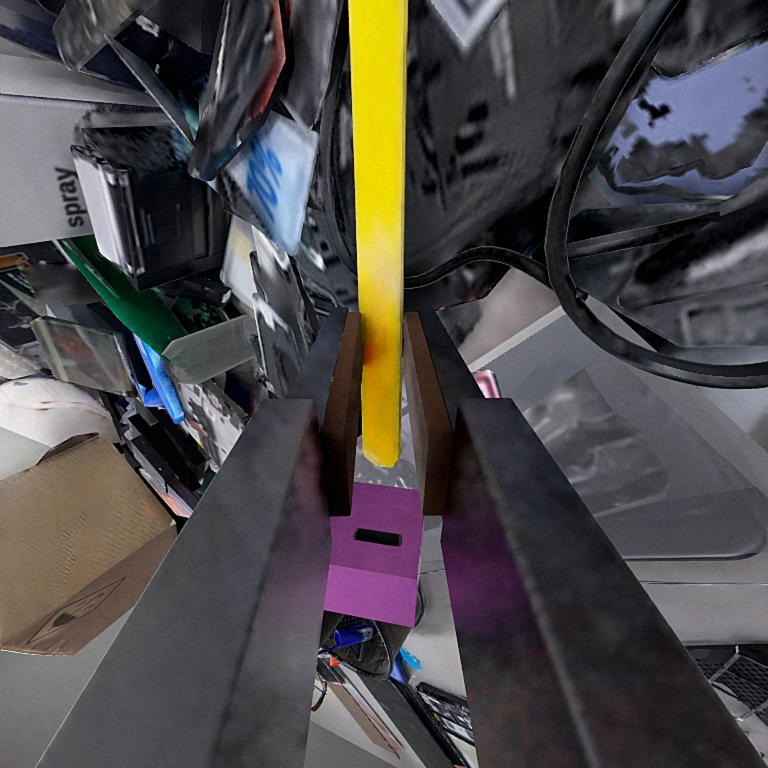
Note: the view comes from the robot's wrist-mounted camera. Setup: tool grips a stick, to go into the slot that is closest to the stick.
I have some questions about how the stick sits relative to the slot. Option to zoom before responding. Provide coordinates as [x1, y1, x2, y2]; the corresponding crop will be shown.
[260, 300, 540, 580]
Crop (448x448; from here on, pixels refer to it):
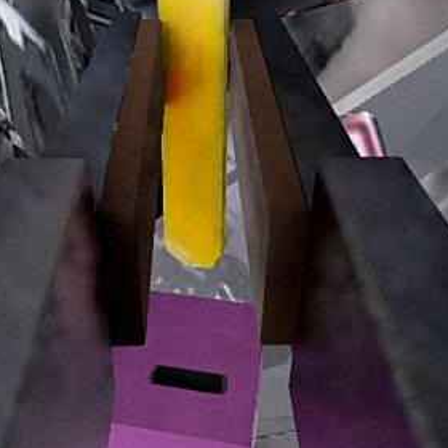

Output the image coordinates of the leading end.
(192, 266)

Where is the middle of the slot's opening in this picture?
(188, 379)

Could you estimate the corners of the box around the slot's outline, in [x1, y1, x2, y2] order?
[152, 366, 224, 392]

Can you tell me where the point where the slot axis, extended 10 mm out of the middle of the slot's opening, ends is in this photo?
(187, 348)

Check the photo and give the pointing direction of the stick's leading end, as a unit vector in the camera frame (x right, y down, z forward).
[0.01, 0.86, 0.51]

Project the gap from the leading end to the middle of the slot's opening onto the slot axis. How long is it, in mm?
28.6 mm

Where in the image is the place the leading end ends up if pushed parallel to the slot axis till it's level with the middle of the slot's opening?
(195, 363)

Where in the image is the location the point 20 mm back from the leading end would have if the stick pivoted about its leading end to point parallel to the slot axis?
(189, 180)

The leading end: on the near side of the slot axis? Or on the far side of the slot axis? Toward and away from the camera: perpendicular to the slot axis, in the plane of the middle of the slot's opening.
Far side

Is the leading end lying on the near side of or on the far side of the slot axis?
Far side

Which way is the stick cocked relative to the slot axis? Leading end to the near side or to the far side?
Near side

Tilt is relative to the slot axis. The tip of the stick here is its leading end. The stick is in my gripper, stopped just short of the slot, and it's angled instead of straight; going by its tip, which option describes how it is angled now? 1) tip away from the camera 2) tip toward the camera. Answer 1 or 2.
2

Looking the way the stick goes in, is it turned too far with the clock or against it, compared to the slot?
With it

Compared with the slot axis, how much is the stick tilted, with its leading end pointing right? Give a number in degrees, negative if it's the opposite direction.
-0.8

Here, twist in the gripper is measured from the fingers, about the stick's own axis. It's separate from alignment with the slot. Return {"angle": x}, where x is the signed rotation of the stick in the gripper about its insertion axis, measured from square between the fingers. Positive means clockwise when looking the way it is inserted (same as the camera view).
{"angle": 26.9}

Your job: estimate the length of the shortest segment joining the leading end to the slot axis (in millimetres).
4.1
